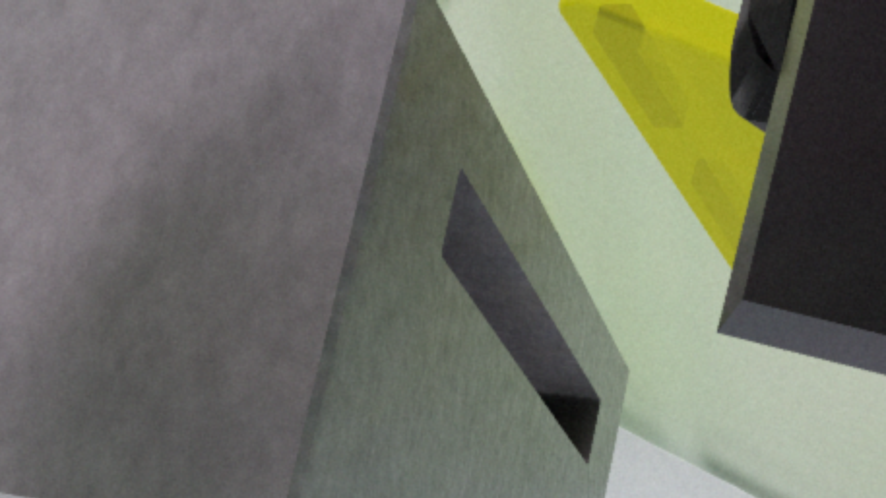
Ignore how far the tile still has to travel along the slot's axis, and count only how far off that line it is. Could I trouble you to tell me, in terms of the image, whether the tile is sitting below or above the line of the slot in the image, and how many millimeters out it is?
Above, 23.2 mm

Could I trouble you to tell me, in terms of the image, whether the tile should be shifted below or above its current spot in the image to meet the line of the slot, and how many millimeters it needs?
Below, 23.2 mm

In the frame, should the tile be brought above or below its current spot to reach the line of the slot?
Below

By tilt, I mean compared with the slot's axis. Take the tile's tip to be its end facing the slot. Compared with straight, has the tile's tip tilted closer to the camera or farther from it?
Farther from the camera.

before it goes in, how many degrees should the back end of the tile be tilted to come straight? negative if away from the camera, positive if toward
-9.1°

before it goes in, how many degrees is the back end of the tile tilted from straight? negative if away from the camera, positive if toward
+9.1°
